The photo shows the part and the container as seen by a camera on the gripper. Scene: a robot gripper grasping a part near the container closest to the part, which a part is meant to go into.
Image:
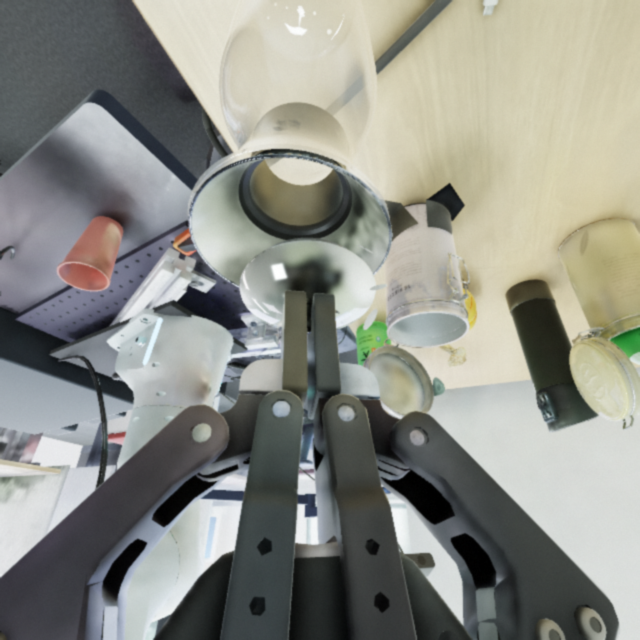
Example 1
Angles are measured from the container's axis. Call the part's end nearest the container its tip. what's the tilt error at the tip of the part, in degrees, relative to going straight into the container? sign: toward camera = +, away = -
-7°
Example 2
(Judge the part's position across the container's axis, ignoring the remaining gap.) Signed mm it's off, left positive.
-8 mm
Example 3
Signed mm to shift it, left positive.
8 mm
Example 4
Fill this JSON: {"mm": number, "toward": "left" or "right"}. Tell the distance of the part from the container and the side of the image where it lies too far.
{"mm": 8, "toward": "right"}
